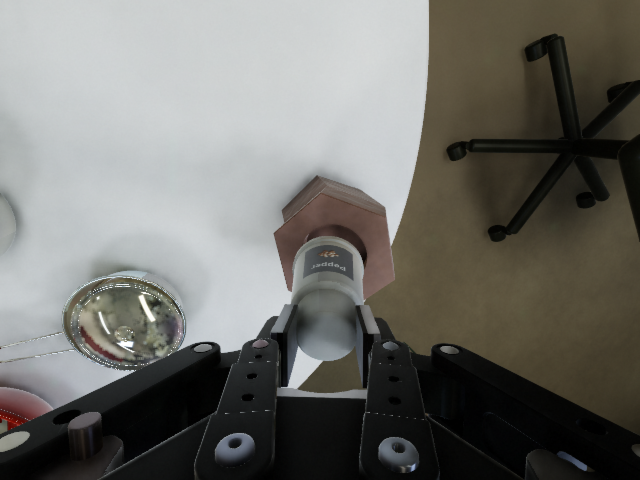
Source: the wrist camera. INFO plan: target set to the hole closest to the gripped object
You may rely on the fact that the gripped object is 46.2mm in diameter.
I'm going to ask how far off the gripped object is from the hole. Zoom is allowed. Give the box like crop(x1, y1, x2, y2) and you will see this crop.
crop(240, 210, 410, 380)
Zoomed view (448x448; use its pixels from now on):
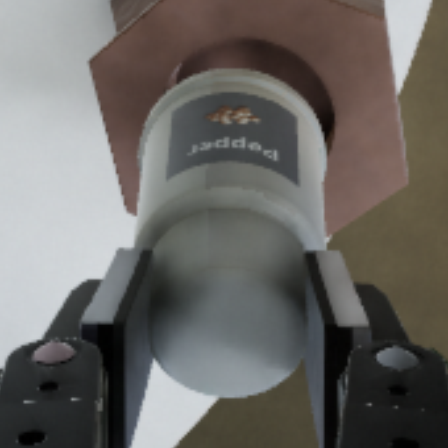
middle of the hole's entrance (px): (246, 122)
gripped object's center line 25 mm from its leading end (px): (230, 203)
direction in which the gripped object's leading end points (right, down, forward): [0.04, -0.37, 0.93]
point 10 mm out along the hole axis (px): (240, 136)
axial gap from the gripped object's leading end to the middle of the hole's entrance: 21.9 mm

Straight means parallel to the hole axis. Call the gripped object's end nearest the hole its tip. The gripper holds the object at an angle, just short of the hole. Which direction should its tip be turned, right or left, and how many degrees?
Right, 8 degrees

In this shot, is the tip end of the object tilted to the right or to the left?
It's tilted to the left.
